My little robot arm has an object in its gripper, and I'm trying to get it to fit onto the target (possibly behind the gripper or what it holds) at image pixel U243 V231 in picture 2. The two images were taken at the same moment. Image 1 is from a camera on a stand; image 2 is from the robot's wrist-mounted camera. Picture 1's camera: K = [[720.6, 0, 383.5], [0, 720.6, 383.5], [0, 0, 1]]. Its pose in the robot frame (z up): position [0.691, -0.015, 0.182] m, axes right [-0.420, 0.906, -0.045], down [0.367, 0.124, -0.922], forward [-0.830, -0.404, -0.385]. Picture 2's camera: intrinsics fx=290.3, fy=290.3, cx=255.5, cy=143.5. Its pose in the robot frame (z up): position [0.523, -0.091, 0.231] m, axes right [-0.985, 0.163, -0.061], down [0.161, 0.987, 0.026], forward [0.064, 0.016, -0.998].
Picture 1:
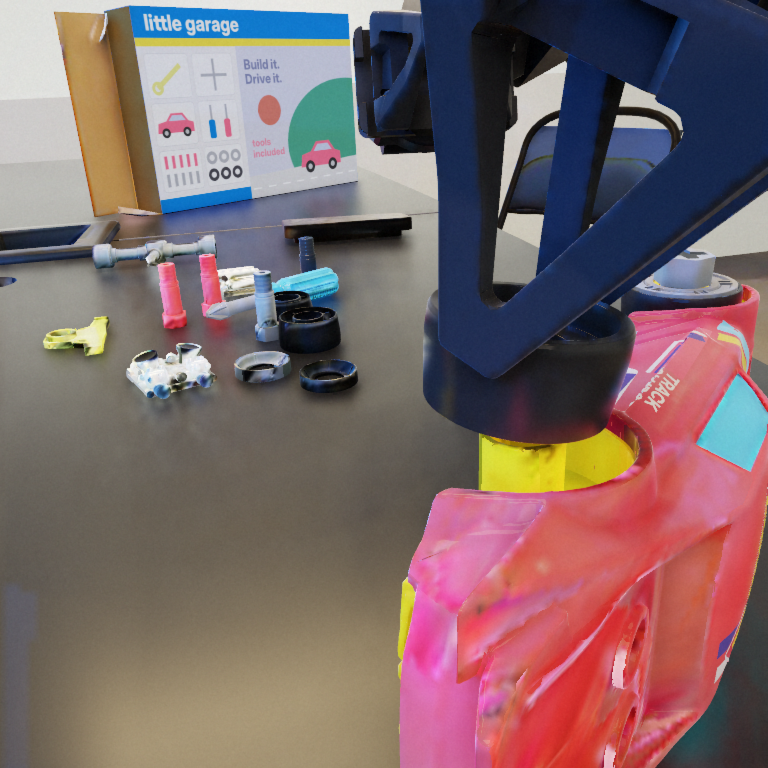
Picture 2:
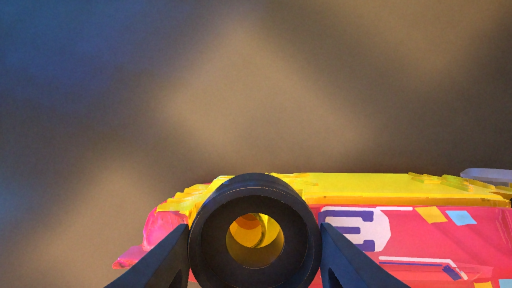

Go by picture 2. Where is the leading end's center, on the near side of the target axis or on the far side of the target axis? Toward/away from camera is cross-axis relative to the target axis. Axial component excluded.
Near side
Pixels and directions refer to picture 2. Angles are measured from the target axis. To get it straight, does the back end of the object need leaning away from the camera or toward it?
Toward the camera
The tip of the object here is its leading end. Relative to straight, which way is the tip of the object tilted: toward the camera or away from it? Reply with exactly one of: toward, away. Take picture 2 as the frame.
toward
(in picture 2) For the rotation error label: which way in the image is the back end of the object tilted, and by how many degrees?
Right, 5°
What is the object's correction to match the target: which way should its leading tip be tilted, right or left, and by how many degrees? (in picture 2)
Right, 5 degrees
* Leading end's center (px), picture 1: [514, 400]
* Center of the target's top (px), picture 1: [522, 429]
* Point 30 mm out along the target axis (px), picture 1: [526, 305]
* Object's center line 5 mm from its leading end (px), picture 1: [517, 381]
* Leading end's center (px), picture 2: [254, 223]
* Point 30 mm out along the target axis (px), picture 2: [233, 260]
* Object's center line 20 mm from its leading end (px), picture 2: [254, 247]
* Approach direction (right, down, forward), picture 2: [0.06, -0.03, 1.00]
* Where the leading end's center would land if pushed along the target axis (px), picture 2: [255, 220]
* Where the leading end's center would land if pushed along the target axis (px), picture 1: [513, 417]
